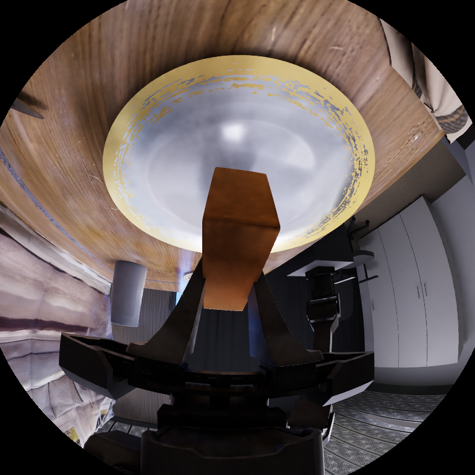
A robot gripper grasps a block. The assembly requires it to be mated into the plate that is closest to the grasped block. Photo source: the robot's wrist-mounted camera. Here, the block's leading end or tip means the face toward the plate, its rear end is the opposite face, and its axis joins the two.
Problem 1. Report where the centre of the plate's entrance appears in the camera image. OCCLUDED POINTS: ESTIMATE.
(239, 207)
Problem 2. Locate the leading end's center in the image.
(231, 224)
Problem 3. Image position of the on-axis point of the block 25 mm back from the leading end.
(230, 248)
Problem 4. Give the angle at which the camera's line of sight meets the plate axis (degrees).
54.3
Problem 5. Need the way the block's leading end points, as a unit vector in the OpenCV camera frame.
[0.00, -0.72, 0.69]
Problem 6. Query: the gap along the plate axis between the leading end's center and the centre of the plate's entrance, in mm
26
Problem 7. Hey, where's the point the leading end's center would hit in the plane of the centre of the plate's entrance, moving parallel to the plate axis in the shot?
(231, 199)
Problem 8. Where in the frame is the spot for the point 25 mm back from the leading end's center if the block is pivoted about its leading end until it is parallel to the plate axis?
(231, 253)
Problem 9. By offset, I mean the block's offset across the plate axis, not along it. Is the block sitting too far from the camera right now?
No
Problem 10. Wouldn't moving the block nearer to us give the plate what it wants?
No
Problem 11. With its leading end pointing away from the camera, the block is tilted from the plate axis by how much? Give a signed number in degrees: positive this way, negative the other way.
17.6
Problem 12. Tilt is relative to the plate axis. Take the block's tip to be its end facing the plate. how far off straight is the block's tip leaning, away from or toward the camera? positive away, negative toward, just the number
+17.6°
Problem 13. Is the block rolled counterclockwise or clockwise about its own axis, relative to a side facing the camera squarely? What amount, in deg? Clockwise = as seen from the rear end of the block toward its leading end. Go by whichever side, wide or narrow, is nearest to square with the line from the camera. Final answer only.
5.5° clockwise
